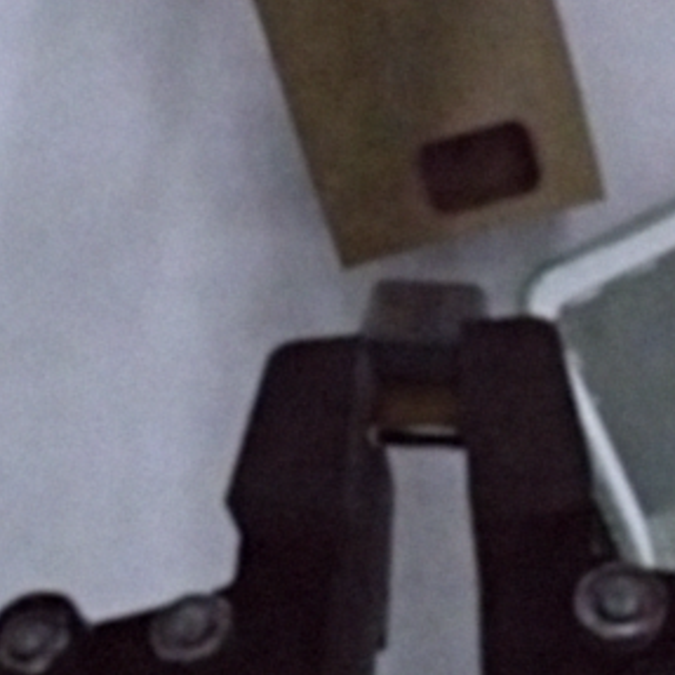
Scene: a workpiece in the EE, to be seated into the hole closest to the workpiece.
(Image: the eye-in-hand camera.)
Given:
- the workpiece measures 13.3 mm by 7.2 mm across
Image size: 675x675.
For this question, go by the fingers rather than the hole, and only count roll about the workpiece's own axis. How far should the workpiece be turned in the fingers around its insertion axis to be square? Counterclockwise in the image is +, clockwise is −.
10°
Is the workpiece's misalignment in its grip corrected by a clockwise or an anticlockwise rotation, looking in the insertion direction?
Anticlockwise
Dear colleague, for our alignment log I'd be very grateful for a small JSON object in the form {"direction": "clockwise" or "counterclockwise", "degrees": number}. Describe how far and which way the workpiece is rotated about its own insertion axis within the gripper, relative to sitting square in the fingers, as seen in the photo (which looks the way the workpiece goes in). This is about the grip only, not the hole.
{"direction": "clockwise", "degrees": 10}
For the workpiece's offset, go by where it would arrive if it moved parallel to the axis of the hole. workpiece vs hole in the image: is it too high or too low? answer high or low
low
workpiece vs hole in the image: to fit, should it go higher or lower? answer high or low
high
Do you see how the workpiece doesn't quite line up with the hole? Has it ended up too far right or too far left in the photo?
It's ended up too far left.
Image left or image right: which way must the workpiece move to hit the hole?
Image right
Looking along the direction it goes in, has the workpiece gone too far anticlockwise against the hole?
No
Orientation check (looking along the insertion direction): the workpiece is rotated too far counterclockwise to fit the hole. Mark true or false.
False
